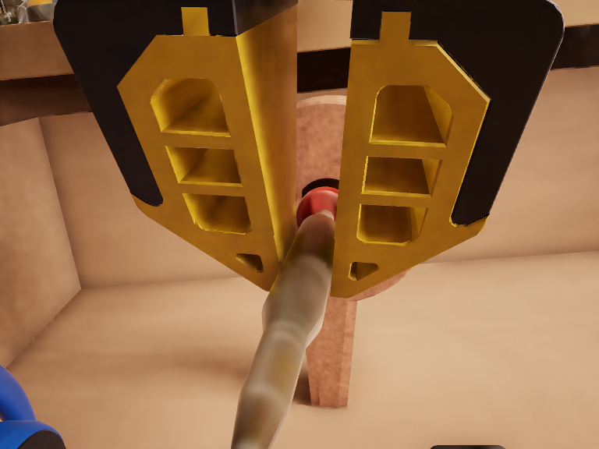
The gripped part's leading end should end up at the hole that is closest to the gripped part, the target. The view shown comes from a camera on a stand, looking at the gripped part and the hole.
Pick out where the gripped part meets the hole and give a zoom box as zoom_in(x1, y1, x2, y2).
zoom_in(260, 160, 450, 350)
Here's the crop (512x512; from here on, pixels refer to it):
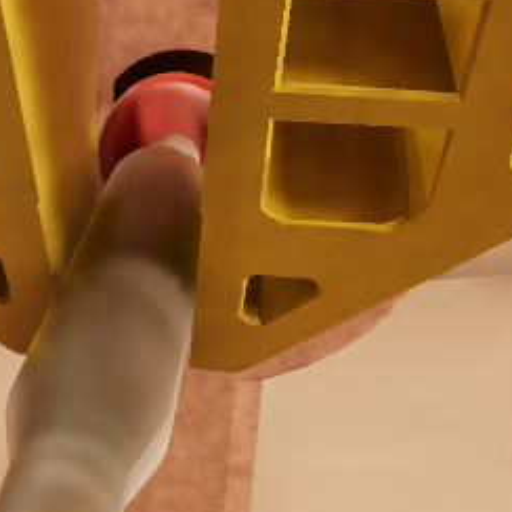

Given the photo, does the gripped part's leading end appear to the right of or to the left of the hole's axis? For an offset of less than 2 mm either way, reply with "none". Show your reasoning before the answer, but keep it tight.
Leading end at (177, 143), hole at (183, 134)
Gap along the axis ≈ 4.5 mm
Pushed straight in, it lands at (180, 131)
Its miss has a component of 3.2 px to the left
Scale that way ≈ 8.84 px/mm
Offset = 3.2 / 8.84 = 0.4 mm
=> none

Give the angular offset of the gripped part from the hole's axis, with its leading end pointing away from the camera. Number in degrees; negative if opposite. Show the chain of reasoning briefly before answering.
If it were straight, the gripped part would be seen about 19° from end-on
It's seen about 15° from end-on
Its tail end leans 19 - 15 = 4° nearer to the camera, so its leading end points further from the camera
=> +4

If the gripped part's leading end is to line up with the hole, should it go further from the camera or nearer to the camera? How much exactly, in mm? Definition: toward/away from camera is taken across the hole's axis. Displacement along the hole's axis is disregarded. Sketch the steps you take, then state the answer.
Leading end at (177, 143), hole at (183, 134)
Gap along the axis ≈ 4.5 mm
Pushed straight in, it lands at (180, 131)
Its miss has a component of 2.5 px nearer to the camera
Scale that way ≈ 8.39 px/mm
Offset = 2.5 / 8.39 = 0.3 mm
=> Further, 0.3 mm
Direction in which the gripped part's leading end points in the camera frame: [0.13, -0.27, 0.95]
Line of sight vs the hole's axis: 18°
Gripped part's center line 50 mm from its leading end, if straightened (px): (120, 347)
